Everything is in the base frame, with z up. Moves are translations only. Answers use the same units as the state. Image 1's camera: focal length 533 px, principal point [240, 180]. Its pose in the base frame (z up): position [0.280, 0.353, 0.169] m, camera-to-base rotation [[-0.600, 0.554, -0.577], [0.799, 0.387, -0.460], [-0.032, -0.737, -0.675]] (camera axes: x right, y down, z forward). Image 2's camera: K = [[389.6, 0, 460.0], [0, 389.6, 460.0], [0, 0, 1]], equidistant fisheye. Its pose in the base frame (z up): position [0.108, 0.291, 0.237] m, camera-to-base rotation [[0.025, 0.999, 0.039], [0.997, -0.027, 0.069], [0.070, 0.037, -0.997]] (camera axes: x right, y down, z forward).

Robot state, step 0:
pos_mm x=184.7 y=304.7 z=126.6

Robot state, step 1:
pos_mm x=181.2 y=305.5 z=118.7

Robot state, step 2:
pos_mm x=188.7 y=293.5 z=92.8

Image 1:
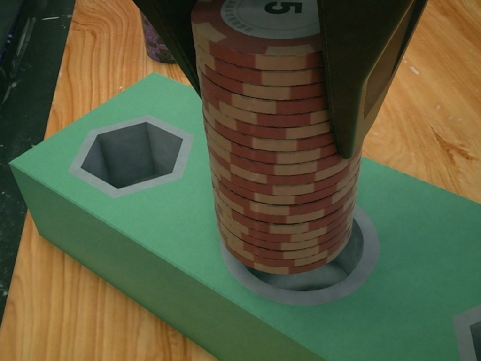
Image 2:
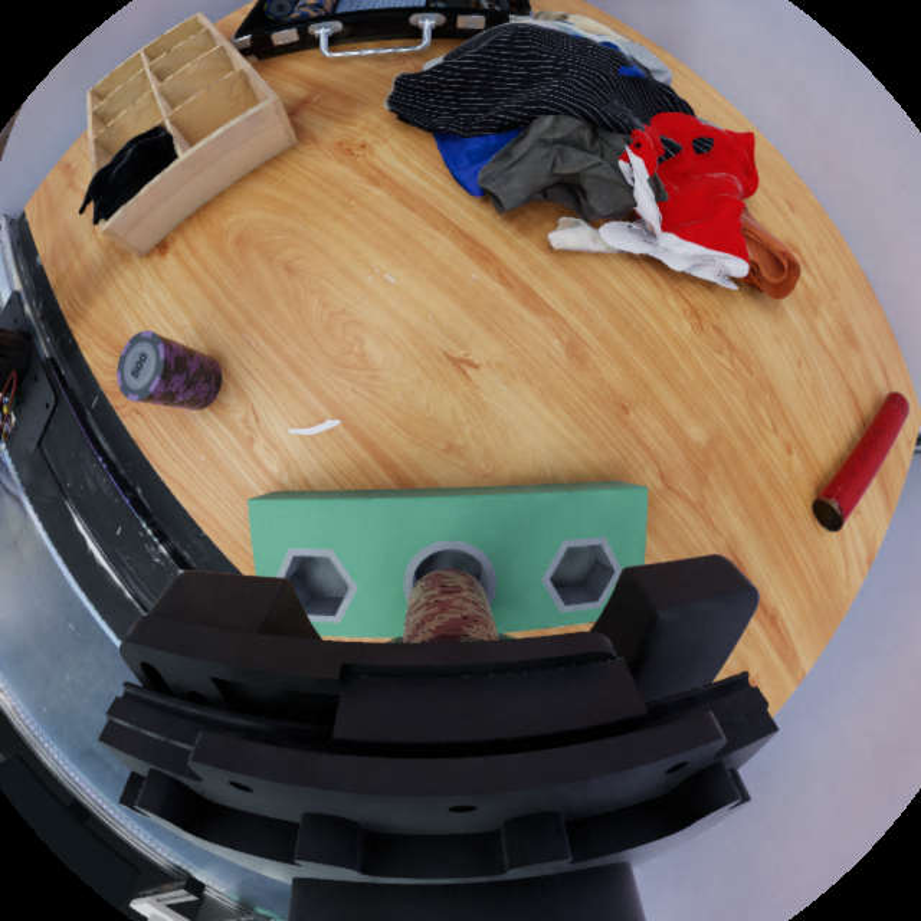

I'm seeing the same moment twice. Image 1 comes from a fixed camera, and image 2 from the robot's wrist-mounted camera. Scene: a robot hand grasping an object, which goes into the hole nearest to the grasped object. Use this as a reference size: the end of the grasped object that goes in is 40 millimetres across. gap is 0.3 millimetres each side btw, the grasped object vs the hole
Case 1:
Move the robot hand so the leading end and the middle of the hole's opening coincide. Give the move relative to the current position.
x=-5.8 y=2.0 z=-11.9
